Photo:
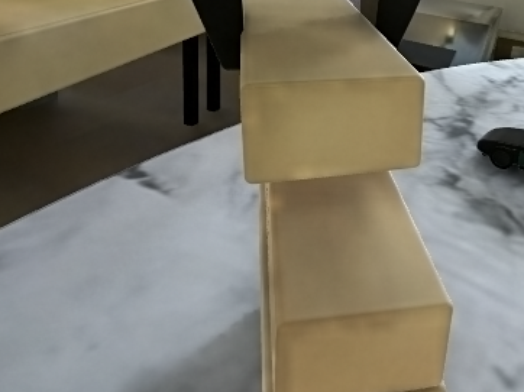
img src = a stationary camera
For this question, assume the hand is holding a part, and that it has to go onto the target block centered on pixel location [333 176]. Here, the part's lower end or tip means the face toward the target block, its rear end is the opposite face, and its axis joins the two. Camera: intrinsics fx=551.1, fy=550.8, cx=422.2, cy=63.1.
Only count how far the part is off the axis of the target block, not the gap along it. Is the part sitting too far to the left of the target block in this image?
Yes
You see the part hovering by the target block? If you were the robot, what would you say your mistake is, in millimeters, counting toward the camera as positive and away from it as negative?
-11.4 mm
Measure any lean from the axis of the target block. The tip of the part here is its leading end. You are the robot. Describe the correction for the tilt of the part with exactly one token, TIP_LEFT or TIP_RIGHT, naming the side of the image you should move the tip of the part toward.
TIP_LEFT
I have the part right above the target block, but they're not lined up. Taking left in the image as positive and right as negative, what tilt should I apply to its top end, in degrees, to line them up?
-3°
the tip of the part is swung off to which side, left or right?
right
